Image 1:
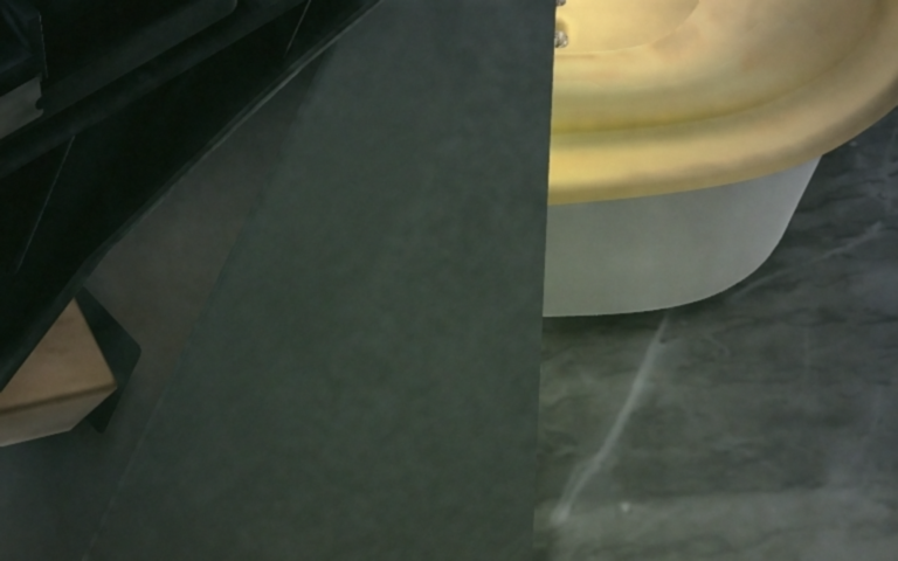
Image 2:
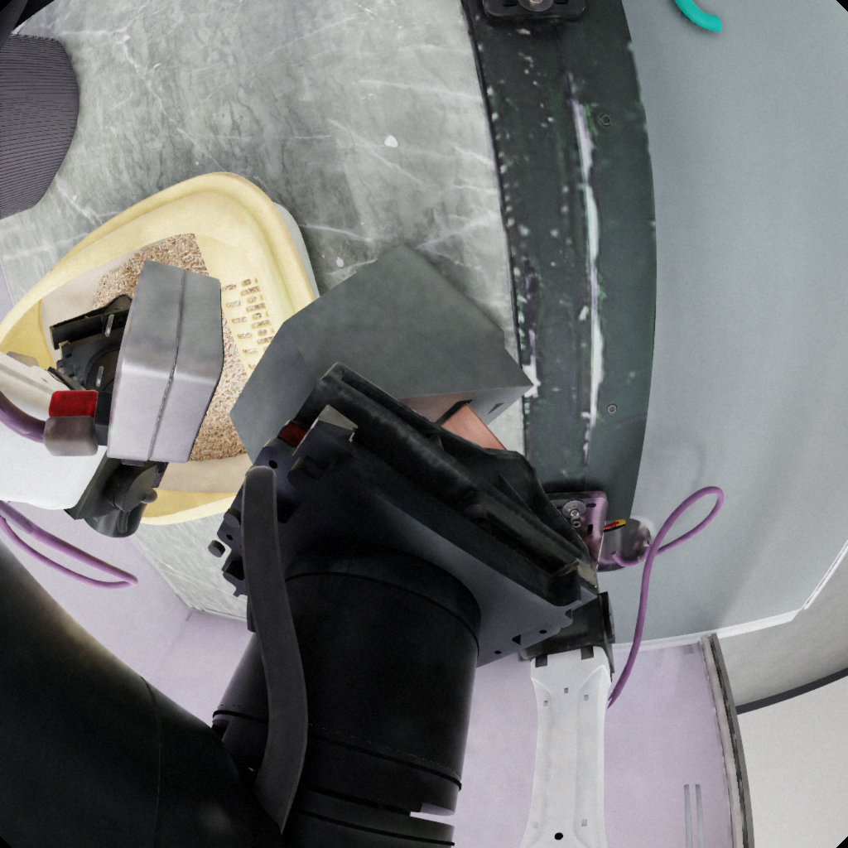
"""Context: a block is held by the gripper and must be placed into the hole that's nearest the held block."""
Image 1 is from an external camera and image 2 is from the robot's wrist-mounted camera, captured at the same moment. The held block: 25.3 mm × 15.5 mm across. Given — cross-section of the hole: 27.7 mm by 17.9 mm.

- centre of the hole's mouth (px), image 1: (74, 341)
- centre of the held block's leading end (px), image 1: (63, 342)
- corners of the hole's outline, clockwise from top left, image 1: (47, 247), (143, 349), (102, 436), (9, 334)
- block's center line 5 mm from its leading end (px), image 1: (40, 347)
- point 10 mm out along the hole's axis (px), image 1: (27, 345)
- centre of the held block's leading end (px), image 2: (450, 420)
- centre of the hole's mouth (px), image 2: (447, 416)
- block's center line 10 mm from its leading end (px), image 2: (462, 434)
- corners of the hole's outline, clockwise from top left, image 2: (421, 434), (457, 401), (473, 399), (439, 430)
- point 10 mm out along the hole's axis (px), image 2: (458, 432)
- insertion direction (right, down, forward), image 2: [-0.55, -0.80, 0.25]
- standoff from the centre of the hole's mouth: 2.2 mm
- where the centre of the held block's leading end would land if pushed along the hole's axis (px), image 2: (447, 417)
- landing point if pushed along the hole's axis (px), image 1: (73, 341)

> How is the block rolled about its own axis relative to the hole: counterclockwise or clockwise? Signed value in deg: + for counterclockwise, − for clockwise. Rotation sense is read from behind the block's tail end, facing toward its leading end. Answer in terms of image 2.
-23

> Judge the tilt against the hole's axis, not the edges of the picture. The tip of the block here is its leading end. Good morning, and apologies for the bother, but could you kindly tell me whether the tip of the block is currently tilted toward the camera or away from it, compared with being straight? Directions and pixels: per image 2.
Toward

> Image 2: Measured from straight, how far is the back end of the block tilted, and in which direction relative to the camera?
2°, away from the camera

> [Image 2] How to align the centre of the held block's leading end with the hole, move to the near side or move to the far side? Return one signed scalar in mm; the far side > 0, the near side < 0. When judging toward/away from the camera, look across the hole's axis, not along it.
-0.3

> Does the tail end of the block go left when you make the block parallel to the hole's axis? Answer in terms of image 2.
yes

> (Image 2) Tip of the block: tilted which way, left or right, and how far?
5° to the left

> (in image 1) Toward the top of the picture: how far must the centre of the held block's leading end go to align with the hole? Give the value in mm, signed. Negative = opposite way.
0.0

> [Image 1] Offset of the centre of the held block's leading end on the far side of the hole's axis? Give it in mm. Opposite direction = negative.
0.3
